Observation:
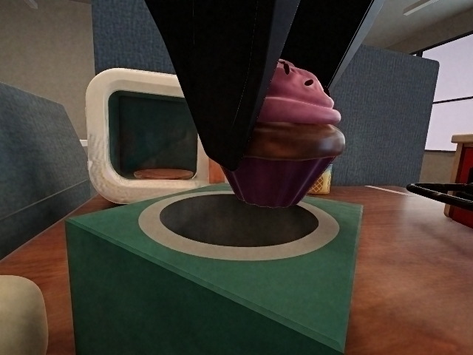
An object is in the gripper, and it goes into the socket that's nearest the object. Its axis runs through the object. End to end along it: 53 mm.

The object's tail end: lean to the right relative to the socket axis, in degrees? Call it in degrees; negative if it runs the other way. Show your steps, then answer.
Lower end at (267, 197)
50 mm back along its center line: (278, 68)
If it were straight, that would be at (275, 71)
The difference has a component of 1.3 px to the right
At about 2.68 px/mm, that's 1.3 / 2.68 = 0.5 mm
Its tail end leans asin(0.5 / 50) = 1° that way, so its lower end points to the left
So: 1

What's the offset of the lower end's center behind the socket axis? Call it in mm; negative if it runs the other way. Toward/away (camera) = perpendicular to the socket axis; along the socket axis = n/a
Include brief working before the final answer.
Lower end at (267, 197), socket at (239, 211)
Gap along the axis ≈ 3.7 mm
Pushed straight in, it lands at (266, 205)
Its miss has a component of 7.7 px away from the viewer
Scale that way ≈ 0.73 px/mm
Offset = 7.7 / 0.73 = 10.5 mm
So: 10.5

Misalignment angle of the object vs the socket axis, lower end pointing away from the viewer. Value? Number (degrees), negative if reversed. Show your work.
Lower end at (267, 197)
50 mm back along its center line: (278, 68)
If it were straight, that would be at (275, 71)
The difference has a component of 3.5 px toward the viewer
At about 0.9 px/mm, that's 3.5 / 0.9 = 3.9 mm
Its tail end leans asin(3.9 / 50) = 4° that way, so its lower end points away from the viewer
So: 4

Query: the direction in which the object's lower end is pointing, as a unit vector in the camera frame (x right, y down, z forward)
[-0.05, 0.97, 0.24]

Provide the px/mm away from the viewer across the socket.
0.8

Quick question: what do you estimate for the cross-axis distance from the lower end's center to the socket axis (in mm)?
15.2
